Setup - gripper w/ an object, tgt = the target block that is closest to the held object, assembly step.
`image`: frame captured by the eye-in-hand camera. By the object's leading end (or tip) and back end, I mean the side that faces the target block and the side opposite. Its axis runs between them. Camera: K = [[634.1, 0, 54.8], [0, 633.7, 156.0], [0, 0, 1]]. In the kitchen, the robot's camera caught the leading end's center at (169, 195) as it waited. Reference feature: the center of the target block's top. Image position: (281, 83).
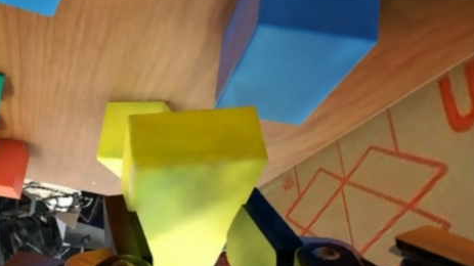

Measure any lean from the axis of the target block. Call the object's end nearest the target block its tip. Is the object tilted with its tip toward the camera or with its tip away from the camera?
It's tilted 11° with its tip away from the camera.

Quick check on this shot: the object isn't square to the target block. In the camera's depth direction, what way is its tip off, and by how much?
Away from the camera, 11°

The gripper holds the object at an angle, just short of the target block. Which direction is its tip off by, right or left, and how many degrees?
Left, 16 degrees

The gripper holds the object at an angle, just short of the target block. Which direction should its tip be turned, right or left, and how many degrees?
Right, 16 degrees

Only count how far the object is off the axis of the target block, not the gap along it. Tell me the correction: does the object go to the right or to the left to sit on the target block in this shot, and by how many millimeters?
To the right, 27.1 millimeters

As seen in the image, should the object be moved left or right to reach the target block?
Right

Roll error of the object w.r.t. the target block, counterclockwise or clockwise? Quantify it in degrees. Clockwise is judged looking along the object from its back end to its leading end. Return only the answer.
0°

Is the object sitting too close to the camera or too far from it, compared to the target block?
Too far

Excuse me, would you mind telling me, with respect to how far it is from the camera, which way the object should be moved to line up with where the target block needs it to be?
Nearer the camera
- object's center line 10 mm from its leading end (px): (174, 227)
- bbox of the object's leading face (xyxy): [112, 104, 256, 254]
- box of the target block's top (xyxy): [210, 24, 381, 126]
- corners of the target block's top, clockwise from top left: (256, 24), (381, 43), (300, 126), (210, 112)
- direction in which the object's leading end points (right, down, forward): [-0.06, -0.87, 0.49]
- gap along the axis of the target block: 35.6 mm
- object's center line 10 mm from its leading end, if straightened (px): (164, 229)
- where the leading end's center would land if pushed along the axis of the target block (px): (185, 82)
